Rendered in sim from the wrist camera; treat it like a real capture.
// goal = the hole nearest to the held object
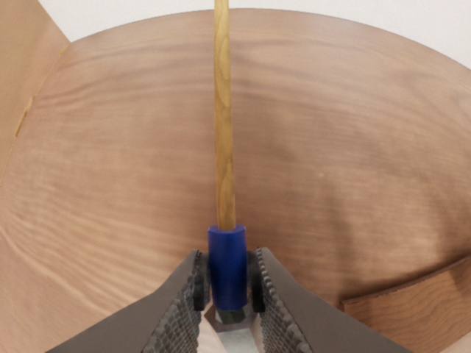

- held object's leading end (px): (230, 301)
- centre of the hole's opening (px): (232, 311)
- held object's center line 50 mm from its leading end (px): (225, 193)
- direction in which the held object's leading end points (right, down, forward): [0.03, 1.00, 0.03]
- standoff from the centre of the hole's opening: 6.3 mm
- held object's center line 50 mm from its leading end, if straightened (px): (195, 201)
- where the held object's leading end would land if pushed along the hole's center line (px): (233, 310)
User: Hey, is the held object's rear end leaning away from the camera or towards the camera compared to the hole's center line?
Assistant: away
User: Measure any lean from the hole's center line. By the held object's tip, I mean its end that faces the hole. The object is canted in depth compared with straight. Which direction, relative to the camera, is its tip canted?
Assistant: Toward the camera
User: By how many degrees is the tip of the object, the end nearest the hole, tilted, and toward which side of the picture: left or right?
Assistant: 14° to the left
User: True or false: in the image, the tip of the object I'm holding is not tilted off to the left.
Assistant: False
